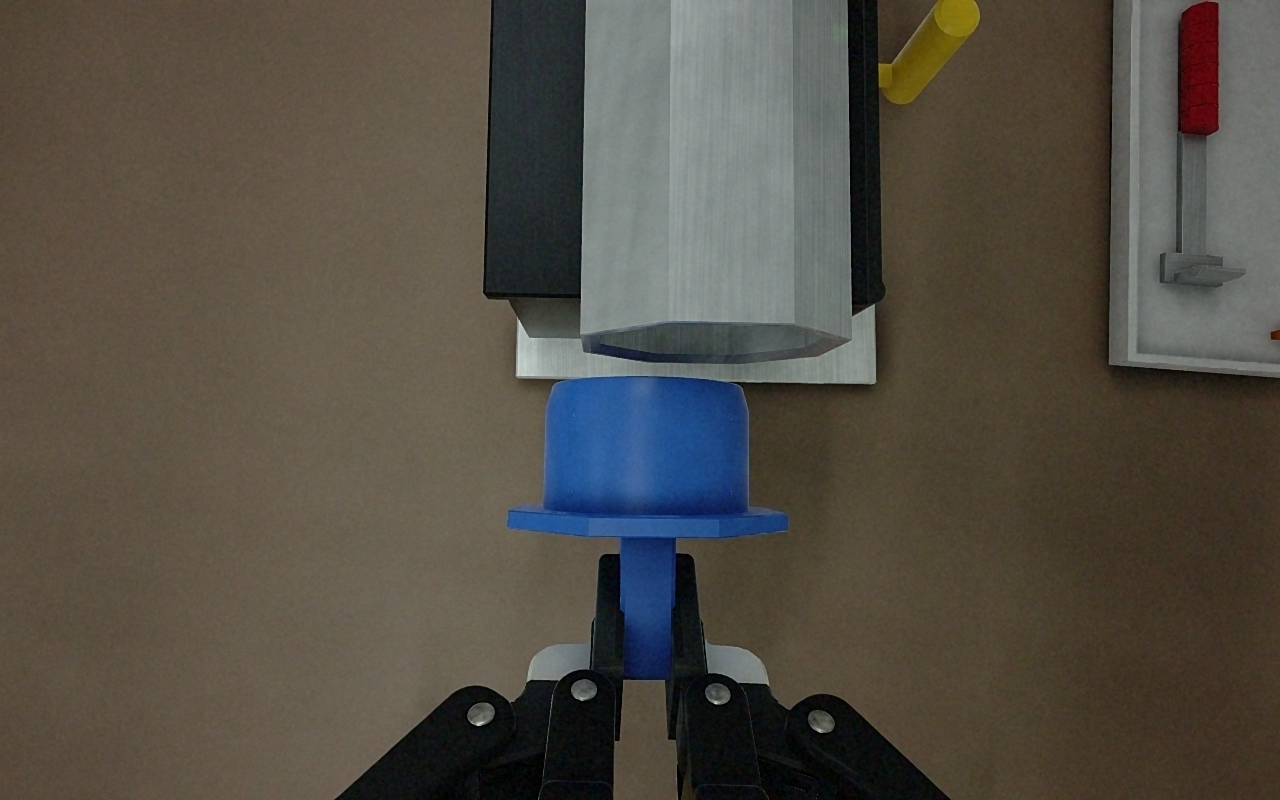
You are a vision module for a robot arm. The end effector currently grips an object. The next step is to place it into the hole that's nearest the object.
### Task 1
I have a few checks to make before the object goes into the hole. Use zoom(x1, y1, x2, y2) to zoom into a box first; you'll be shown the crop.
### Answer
zoom(430, 230, 970, 770)
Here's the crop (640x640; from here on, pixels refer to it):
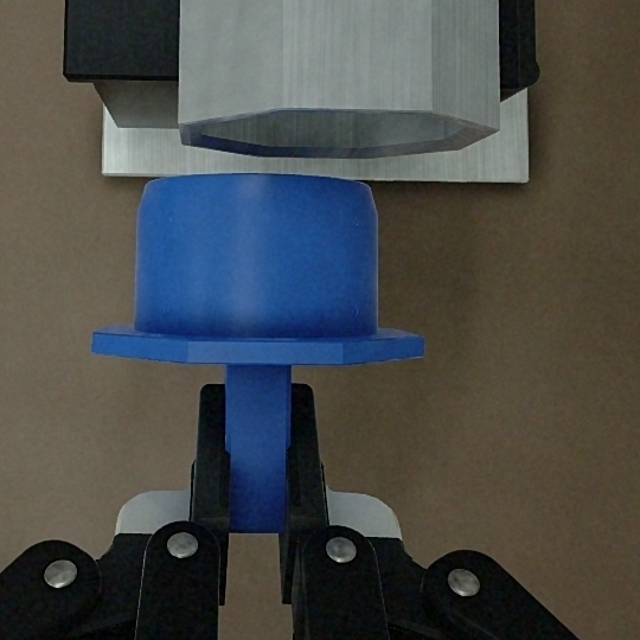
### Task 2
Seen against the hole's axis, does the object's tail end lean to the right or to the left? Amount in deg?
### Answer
0°
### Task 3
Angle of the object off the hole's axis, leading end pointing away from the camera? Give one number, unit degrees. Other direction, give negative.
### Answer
1
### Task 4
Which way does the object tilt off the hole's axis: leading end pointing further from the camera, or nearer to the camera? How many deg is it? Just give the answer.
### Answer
1° further
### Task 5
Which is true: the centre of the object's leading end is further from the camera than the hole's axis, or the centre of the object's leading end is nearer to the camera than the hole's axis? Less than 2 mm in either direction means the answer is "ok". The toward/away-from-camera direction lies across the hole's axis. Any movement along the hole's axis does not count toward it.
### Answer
Further
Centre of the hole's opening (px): (330, 138)
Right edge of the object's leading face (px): (371, 187)
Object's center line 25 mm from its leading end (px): (256, 310)
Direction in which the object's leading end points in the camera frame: [0.01, -1.00, 0.09]
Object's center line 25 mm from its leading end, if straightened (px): (256, 310)
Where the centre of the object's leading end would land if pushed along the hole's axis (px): (258, 146)
